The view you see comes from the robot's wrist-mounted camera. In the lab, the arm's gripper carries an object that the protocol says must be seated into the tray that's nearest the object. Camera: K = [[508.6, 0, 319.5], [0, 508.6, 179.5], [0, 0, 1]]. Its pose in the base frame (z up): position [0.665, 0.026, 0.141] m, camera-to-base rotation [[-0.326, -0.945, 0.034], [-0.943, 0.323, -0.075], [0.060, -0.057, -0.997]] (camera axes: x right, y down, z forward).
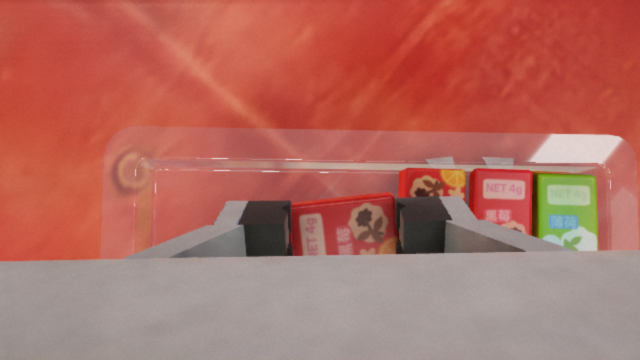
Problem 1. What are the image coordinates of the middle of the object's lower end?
(343, 230)
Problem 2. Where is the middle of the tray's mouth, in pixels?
(379, 218)
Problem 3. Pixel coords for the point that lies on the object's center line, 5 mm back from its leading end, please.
(343, 235)
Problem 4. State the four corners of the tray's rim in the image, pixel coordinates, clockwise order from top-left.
(137, 158), (607, 166), (610, 276), (133, 275)
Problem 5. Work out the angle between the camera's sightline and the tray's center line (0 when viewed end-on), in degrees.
10.1
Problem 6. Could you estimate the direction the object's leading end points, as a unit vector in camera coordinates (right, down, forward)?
[0.03, -0.13, 0.99]
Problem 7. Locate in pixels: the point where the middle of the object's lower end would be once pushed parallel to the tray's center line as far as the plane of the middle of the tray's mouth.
(340, 229)
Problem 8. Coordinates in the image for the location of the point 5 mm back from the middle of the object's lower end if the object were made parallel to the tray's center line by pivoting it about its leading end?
(345, 231)
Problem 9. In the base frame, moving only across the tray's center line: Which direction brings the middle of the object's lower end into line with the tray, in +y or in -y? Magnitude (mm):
10.1 mm -y
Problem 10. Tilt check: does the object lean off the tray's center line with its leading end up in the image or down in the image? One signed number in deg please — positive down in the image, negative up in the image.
-11.0
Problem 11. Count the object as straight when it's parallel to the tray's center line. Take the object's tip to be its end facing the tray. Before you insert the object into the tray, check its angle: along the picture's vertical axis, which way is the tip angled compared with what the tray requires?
Up
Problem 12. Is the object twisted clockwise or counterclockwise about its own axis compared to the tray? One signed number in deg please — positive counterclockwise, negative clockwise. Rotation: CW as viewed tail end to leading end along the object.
7.5
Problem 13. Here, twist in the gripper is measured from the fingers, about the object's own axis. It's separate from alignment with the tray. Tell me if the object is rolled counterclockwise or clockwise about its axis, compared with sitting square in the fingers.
Counterclockwise
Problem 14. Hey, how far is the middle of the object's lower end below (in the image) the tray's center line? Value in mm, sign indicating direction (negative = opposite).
2.7
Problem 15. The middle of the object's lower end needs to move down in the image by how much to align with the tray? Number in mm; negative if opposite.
-2.7
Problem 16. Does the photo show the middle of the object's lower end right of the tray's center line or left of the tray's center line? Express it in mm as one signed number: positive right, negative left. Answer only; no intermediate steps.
-9.8
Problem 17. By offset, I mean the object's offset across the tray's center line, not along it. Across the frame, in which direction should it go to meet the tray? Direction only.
right
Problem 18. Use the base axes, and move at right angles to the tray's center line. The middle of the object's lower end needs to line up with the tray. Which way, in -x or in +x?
-x
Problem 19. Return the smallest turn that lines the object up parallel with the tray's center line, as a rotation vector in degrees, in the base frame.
[9, 9, 0]
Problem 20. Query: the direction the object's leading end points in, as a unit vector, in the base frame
[0.15, -0.15, -0.98]
